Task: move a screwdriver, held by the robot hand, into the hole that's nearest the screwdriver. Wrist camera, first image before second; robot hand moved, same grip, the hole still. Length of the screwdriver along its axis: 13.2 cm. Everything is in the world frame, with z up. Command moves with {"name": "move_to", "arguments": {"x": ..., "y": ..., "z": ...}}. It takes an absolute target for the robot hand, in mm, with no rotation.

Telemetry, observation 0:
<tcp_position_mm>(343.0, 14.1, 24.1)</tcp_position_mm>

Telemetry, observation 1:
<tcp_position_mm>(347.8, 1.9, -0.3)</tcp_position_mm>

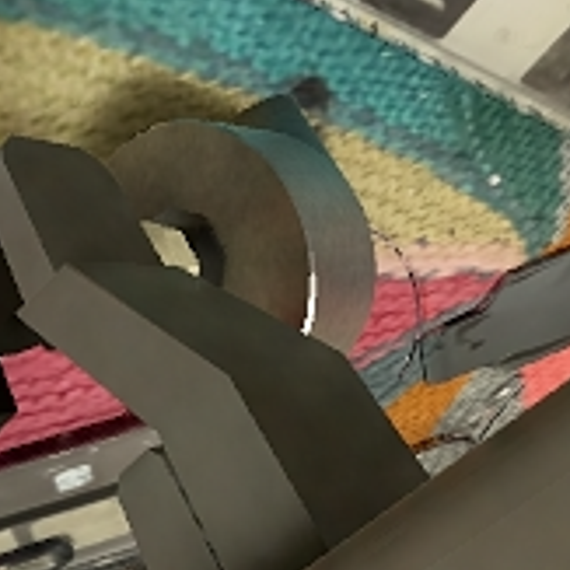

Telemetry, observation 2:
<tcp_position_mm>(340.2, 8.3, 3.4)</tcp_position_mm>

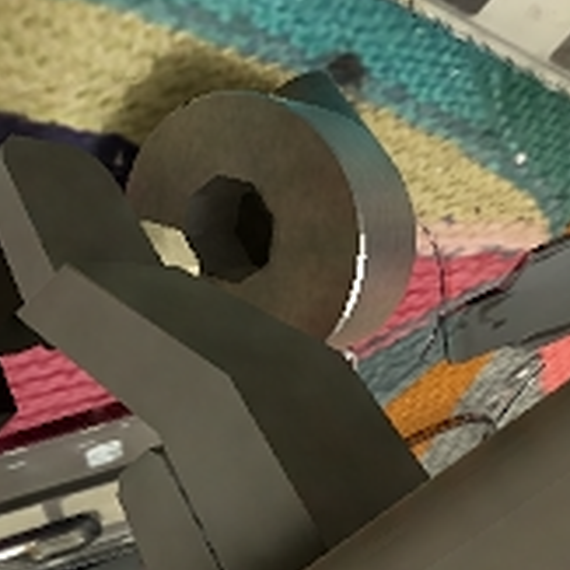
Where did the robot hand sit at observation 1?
(347.8, 1.9, -0.3)
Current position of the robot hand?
(340.2, 8.3, 3.4)
